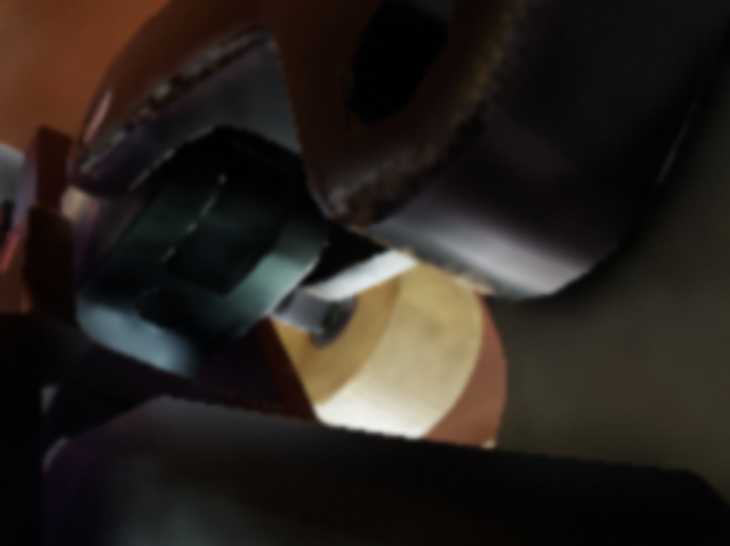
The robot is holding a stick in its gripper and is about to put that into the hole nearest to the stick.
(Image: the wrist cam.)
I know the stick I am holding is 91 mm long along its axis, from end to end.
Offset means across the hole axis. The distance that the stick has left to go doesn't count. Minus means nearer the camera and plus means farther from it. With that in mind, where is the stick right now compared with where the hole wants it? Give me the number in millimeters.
-2.9 mm

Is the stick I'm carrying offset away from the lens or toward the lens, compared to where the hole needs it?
It's offset toward the lens.

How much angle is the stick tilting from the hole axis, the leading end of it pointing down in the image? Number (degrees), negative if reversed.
-6

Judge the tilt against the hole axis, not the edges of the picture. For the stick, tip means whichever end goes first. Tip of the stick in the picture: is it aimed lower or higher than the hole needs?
higher

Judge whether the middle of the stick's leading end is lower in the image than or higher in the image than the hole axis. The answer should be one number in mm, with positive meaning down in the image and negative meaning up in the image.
0.2

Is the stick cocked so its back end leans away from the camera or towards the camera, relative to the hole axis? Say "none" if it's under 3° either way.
none

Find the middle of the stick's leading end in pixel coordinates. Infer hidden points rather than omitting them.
(326, 313)

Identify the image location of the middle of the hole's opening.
(332, 316)

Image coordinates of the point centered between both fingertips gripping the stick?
(80, 199)

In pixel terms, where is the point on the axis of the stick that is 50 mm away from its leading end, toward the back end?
(46, 194)

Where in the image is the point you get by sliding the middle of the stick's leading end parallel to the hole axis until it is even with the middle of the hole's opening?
(339, 321)
